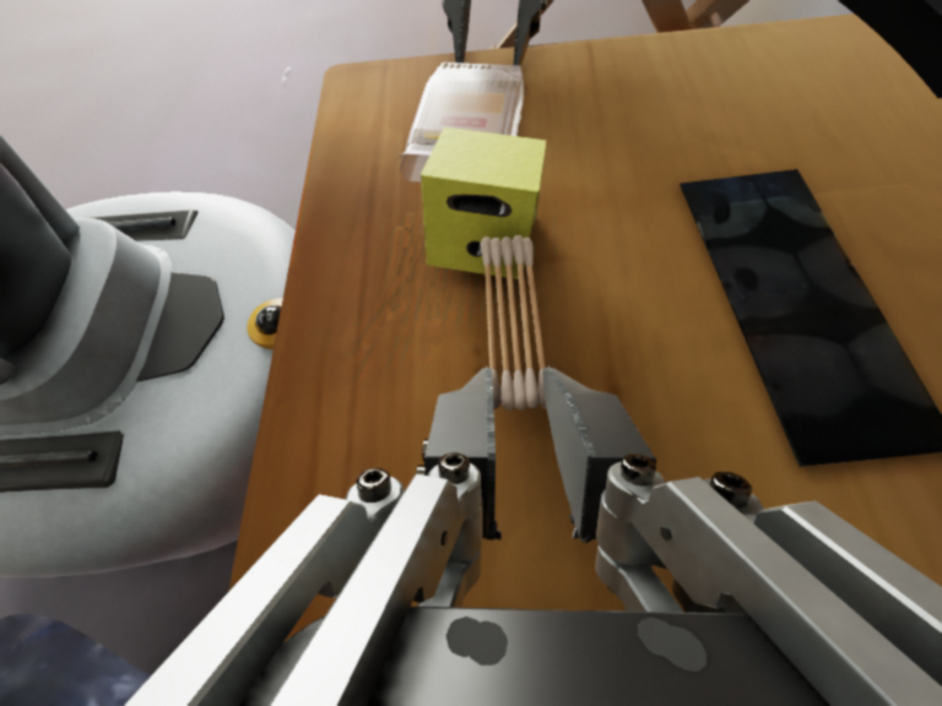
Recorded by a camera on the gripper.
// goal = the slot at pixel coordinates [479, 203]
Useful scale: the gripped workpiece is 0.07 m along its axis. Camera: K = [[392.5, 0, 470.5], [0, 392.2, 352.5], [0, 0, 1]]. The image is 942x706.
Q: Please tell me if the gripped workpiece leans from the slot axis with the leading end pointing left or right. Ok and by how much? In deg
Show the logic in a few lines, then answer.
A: Leading end at (505, 236)
50 mm back along its center line: (515, 353)
If it were straight, that would be at (485, 333)
The difference has a component of 37.3 px right
At about 3.01 px/mm, that's 37.3 / 3.01 = 12.4 mm
Its rear end leans asin(12.4 / 50) = 14° that way, so its leading end points left
So: Left, 14°
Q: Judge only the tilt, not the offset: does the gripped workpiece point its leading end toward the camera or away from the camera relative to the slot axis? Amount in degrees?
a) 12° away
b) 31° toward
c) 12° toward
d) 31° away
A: c
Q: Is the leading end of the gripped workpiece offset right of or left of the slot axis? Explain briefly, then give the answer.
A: Leading end at (505, 236), slot at (479, 203)
Gap along the axis ≈ 6.6 mm
Pushed straight in, it lands at (508, 226)
Its miss has a component of 33.8 px right
Scale that way ≈ 2.53 px/mm
Offset = 33.8 / 2.53 = 13.4 mm
So: Right
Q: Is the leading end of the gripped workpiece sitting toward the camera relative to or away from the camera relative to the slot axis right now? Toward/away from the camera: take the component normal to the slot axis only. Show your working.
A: Leading end at (505, 236), slot at (479, 203)
Gap along the axis ≈ 6.6 mm
Pushed straight in, it lands at (508, 226)
Its miss has a component of 14.6 px away from the camera
Scale that way ≈ 2.21 px/mm
Offset = 14.6 / 2.21 = 6.6 mm
So: Away
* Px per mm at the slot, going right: 2.6
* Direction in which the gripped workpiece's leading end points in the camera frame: [-0.03, -0.92, 0.39]
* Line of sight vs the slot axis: 34°
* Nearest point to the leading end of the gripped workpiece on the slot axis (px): (476, 213)
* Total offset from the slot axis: 14.9 mm
